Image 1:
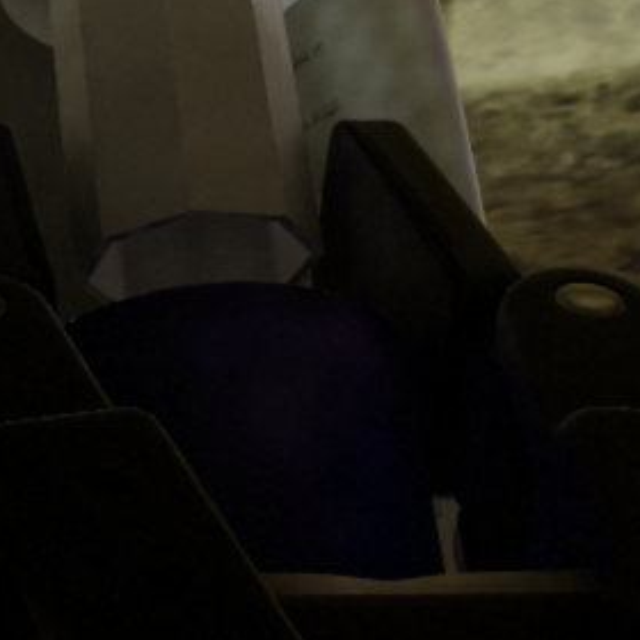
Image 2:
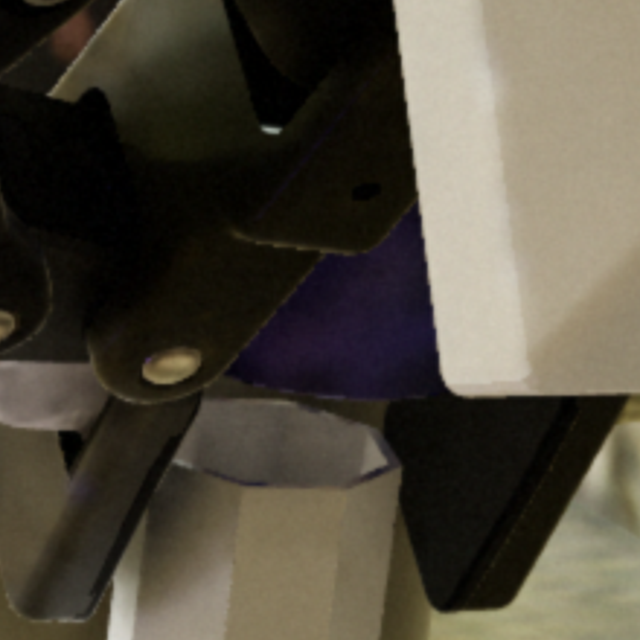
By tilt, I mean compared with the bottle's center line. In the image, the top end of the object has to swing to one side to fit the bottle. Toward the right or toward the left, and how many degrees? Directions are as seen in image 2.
Toward the left, 2.7°
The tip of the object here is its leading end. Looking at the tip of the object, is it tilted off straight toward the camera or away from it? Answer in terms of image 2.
Away
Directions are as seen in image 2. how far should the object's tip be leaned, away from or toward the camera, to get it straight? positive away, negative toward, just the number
-3.6°
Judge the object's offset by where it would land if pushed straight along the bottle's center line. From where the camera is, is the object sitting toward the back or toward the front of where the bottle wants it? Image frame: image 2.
front
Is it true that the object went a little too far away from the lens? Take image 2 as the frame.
No
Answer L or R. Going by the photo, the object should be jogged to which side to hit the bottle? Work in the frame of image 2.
L
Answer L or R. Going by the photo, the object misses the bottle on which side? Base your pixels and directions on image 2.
R
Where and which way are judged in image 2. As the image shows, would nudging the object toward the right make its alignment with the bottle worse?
Yes
